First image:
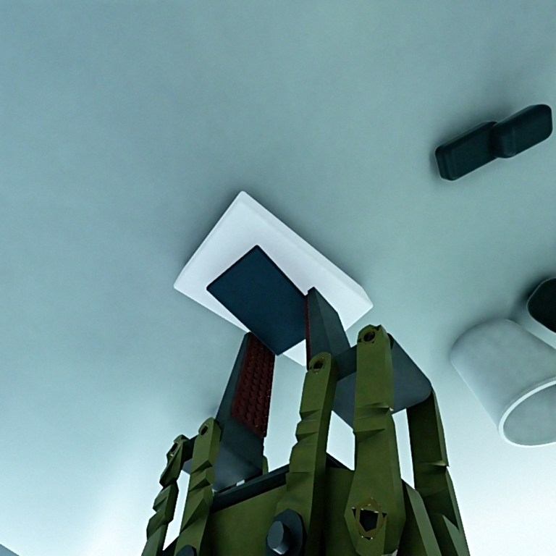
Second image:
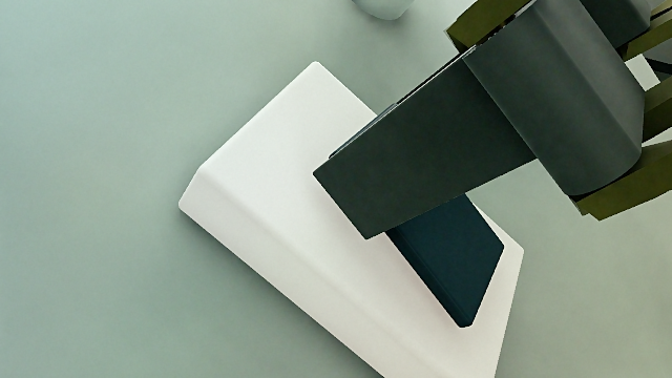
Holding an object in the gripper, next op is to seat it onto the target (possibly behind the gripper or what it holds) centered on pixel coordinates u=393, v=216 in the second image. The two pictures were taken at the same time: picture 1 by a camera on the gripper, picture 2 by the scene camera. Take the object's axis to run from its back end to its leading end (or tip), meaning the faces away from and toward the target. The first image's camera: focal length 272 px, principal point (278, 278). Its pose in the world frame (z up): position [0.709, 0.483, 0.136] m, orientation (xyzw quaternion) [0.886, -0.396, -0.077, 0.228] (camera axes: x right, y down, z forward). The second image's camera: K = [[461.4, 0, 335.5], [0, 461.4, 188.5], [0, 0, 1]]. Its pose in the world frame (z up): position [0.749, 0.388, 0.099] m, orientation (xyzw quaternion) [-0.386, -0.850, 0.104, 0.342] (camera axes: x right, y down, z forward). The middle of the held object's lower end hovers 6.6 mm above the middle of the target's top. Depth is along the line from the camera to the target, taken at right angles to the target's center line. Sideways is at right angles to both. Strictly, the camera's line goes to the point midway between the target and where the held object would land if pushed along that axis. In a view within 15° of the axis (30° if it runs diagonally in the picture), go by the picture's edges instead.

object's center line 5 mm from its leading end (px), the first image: (267, 307)
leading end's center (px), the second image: (419, 210)
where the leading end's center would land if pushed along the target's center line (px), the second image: (406, 218)
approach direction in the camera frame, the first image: [-0.04, -0.47, 0.88]
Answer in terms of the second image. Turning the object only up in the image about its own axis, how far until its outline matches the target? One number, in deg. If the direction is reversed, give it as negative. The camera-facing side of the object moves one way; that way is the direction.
-9
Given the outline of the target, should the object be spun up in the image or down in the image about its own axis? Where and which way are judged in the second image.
down
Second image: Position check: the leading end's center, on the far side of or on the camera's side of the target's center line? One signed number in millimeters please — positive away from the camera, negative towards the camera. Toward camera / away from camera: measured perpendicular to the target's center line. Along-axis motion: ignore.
4.2
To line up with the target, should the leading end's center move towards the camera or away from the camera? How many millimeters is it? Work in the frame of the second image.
towards, 4.2 mm
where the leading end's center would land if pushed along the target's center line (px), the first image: (268, 297)
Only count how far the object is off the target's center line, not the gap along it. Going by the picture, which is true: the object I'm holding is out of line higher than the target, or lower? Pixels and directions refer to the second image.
lower
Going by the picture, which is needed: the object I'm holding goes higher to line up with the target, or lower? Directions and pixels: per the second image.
higher
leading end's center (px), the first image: (268, 303)
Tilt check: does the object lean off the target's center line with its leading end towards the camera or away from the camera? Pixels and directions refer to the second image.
towards
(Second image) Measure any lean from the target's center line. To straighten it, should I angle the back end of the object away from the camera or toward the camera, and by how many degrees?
Toward the camera, 6 degrees
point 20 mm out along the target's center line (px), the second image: (435, 188)
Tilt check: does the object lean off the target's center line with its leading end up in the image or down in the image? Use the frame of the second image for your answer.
up
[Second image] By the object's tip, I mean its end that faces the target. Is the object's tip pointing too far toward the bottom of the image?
No
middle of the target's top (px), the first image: (277, 297)
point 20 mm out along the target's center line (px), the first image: (278, 317)
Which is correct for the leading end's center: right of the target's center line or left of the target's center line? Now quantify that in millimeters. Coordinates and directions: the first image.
left, 5.1 mm
